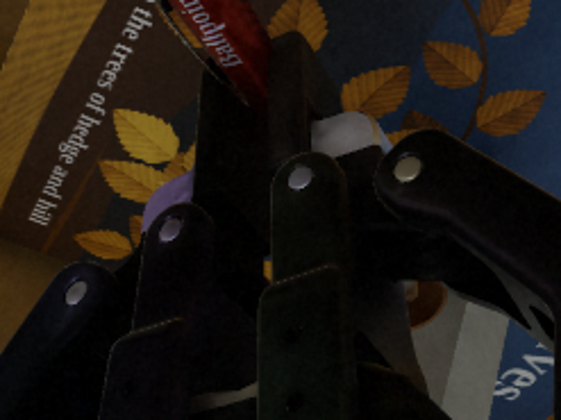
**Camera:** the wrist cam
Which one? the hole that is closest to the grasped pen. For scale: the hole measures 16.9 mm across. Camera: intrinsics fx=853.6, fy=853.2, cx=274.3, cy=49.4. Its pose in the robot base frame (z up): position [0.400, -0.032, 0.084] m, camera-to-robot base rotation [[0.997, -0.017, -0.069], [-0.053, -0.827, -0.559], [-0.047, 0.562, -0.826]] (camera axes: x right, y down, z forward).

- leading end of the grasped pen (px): (411, 294)
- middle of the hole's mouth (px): (413, 299)
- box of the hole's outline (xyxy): [383, 271, 443, 327]
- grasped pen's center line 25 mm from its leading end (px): (372, 237)
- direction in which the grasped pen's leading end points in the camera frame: [0.46, 0.70, 0.54]
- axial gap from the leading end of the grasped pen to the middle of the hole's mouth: 3 mm
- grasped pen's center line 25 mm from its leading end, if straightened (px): (369, 232)
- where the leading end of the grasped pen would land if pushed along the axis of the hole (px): (416, 302)
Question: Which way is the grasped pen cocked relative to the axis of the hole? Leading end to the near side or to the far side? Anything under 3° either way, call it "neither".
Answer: far side
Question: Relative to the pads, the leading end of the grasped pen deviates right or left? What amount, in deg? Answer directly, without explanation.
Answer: 2° left
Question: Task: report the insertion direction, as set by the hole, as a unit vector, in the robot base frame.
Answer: [0.43, -0.90, 0.00]
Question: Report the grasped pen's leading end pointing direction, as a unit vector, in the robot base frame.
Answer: [0.41, -0.91, -0.08]
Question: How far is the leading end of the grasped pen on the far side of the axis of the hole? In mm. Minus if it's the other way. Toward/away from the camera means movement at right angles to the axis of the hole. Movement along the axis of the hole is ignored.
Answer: -2
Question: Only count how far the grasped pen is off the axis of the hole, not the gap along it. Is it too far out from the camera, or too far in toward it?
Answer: Too far in toward the camera, 2 mm.
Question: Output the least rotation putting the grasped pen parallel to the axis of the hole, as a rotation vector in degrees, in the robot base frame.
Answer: [-4, -2, 1]
